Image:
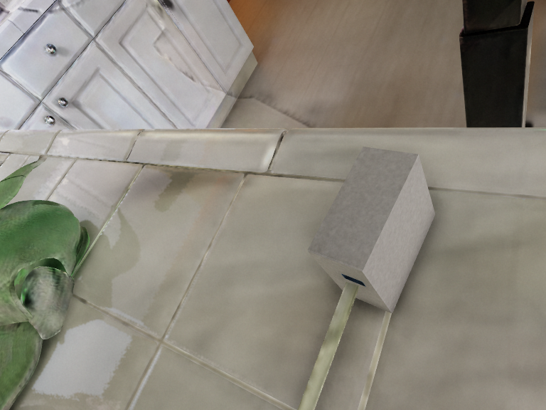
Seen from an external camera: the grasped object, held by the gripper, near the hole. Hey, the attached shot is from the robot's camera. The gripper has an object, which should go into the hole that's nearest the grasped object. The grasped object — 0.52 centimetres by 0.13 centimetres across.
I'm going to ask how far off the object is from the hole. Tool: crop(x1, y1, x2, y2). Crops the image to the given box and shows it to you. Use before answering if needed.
crop(290, 250, 390, 350)
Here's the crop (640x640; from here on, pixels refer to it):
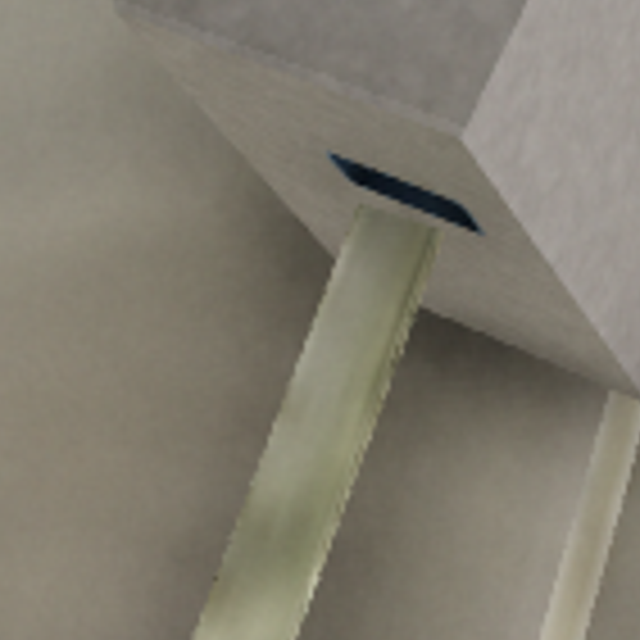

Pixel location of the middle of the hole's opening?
(404, 192)

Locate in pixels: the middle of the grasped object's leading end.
(401, 218)

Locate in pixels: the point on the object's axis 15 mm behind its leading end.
(309, 465)

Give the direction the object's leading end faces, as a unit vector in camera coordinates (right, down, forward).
[0.41, -0.86, 0.30]

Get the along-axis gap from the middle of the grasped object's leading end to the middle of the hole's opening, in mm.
1

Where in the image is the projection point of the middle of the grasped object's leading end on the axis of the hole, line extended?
(393, 214)

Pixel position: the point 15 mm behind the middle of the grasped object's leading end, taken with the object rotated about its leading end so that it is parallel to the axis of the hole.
(287, 454)

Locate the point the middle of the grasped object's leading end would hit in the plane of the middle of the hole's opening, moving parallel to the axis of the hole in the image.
(412, 196)

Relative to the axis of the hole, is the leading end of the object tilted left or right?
Left

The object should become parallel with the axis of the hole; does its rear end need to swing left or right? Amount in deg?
5° left
